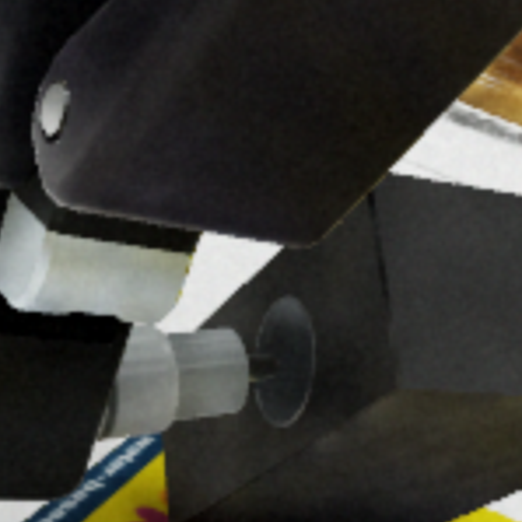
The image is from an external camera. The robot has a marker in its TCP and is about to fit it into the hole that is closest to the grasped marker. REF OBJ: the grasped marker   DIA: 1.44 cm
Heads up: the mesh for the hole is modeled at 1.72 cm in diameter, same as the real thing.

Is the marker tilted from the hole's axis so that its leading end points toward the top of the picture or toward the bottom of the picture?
Up
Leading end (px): (278, 365)
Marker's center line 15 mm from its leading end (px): (181, 375)
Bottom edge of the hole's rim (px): (278, 422)
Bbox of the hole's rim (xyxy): [255, 301, 312, 422]
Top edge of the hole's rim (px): (287, 301)
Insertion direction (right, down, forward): [0.85, 0.08, 0.52]
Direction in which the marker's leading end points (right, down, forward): [0.83, -0.07, 0.55]
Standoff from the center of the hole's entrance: 0.7 mm
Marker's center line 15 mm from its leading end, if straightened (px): (179, 358)
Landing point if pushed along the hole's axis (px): (283, 365)
